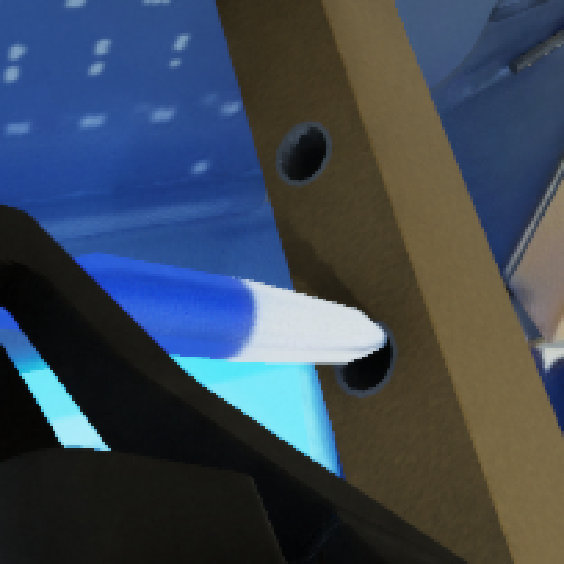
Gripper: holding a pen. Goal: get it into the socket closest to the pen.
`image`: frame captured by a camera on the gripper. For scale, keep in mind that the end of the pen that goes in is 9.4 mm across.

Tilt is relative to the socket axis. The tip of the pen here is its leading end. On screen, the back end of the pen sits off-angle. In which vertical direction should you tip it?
Up

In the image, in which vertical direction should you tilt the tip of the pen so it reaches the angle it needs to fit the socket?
Down

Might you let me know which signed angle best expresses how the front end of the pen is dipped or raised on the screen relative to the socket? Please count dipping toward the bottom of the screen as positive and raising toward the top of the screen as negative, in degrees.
-7°

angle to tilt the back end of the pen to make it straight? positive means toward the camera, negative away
+4°

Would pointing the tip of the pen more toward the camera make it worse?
Yes

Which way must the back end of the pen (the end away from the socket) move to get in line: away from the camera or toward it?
Toward it

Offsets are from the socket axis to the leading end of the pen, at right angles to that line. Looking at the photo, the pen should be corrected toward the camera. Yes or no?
No

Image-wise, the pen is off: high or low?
High

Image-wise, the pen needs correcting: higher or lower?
Lower

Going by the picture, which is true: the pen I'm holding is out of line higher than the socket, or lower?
higher
